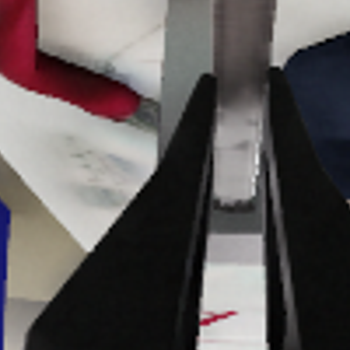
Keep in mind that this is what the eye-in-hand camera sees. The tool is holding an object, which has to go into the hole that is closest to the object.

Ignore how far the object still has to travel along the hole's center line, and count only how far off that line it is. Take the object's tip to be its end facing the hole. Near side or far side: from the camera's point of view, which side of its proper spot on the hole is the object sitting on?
Near side
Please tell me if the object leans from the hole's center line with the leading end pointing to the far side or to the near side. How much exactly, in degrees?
Far side, 1°
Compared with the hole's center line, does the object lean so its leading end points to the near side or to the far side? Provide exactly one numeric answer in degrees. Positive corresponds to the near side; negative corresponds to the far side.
-1
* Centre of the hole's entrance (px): (233, 206)
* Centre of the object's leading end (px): (234, 196)
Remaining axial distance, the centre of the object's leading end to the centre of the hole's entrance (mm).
Can't tell exactly from this far: about 9 to 35 mm. A closer look would help.
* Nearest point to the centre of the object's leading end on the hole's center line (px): (233, 189)
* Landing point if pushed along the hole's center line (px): (234, 212)
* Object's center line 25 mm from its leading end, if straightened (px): (234, 163)
